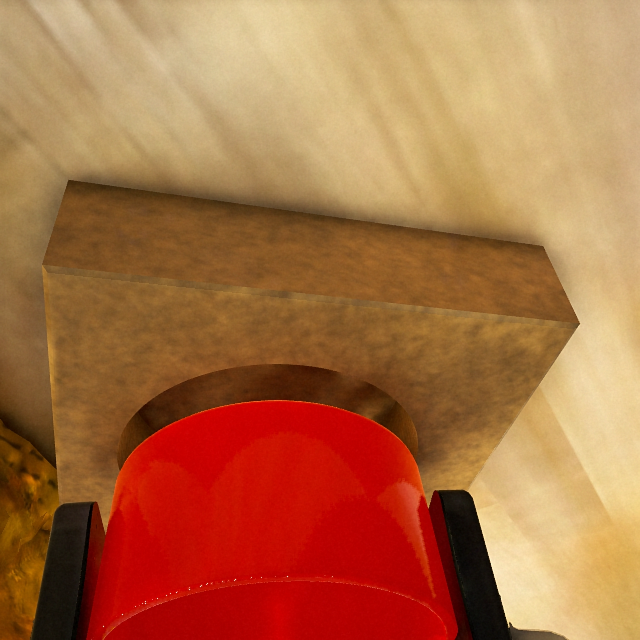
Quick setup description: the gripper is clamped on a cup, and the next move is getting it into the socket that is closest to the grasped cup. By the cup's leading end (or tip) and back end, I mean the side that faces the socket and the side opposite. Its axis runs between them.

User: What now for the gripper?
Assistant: It's lined up and straight, so guide it straight in.
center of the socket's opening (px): (270, 462)
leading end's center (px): (270, 488)
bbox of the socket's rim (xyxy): [117, 364, 417, 535]
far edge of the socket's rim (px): (272, 535)
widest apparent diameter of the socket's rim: 300 px
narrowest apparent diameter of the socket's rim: 170 px
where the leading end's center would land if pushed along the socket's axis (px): (269, 462)
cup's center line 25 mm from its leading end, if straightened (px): (273, 612)
